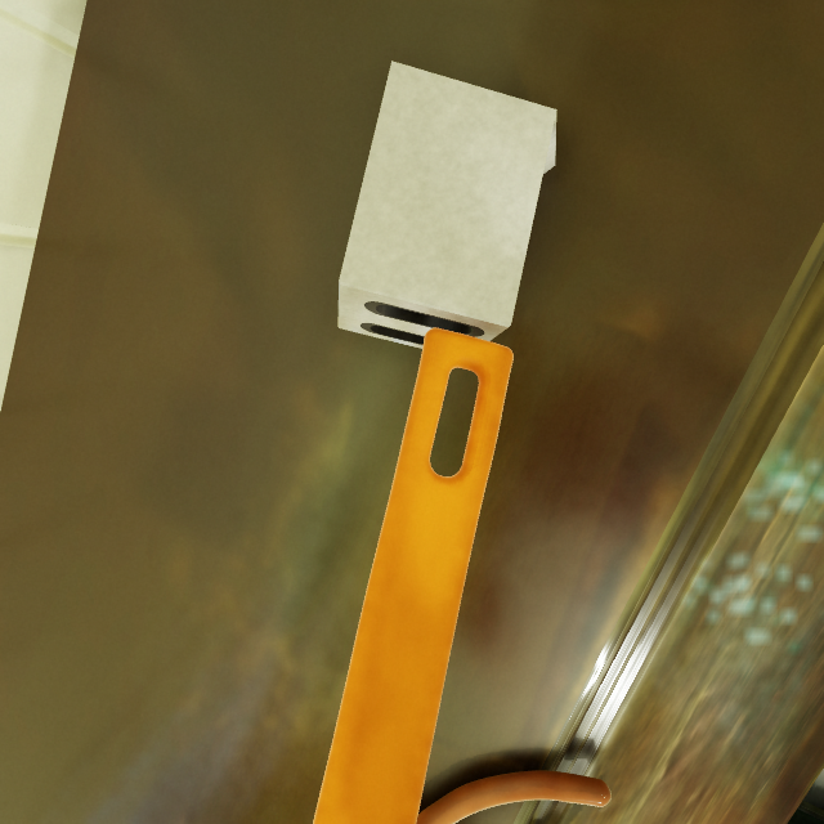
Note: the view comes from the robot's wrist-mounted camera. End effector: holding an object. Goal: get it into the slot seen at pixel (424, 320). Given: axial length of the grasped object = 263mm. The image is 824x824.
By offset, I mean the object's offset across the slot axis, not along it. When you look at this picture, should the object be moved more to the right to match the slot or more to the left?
left
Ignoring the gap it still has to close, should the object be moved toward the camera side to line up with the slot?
No
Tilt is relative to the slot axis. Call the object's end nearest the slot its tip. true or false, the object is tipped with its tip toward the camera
false
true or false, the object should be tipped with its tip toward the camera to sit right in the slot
true
